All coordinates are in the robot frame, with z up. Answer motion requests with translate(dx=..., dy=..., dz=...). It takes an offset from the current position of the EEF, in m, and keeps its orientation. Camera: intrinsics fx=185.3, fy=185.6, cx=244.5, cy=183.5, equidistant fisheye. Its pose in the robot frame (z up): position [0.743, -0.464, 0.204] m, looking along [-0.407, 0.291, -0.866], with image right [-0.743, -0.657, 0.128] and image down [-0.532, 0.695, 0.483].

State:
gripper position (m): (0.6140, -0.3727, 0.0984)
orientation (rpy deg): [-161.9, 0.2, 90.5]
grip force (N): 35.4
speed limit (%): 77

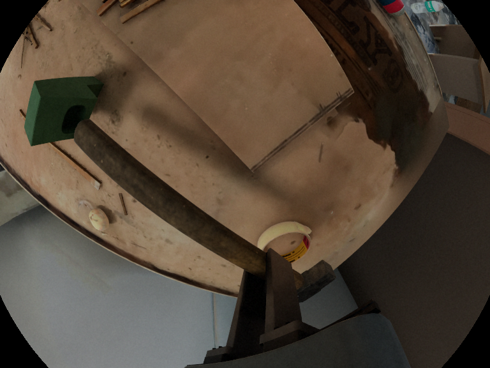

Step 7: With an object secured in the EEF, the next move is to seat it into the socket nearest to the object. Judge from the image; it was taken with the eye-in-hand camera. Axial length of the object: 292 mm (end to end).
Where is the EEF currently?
(0.6140, -0.3727, 0.0984)
